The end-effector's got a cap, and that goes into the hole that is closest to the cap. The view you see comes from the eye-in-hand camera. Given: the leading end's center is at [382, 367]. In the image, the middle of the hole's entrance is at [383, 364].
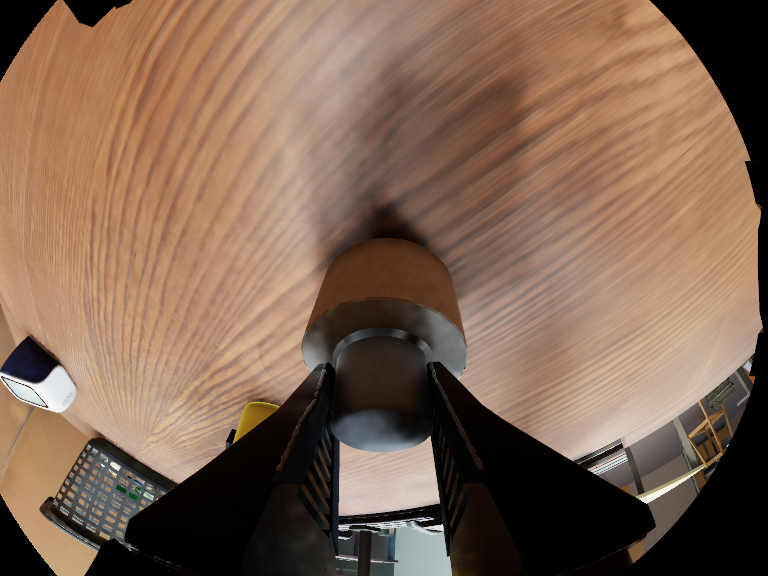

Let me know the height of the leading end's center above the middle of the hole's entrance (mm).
1.9 mm
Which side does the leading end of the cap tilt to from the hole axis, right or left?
Left
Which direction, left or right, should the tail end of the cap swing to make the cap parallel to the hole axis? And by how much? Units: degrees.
Left, 3 degrees
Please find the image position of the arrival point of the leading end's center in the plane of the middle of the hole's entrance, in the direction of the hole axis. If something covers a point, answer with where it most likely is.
[382, 363]
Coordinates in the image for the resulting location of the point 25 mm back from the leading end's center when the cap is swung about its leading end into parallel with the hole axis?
[377, 430]
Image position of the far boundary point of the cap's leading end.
[380, 393]
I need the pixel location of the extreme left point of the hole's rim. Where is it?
[332, 360]
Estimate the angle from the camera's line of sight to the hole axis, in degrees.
51 degrees
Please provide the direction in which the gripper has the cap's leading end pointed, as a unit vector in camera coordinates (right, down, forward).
[0.00, -0.58, 0.81]
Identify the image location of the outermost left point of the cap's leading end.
[336, 366]
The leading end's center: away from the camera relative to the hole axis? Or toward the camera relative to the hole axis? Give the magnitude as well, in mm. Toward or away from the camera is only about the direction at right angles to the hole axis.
Toward, 0.3 mm
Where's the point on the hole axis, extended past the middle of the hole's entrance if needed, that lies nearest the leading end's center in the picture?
[383, 368]
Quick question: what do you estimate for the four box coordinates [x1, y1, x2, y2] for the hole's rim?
[333, 327, 434, 392]
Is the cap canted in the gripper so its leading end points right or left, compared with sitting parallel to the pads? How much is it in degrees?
0 degrees
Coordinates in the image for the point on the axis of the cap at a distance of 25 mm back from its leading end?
[382, 430]
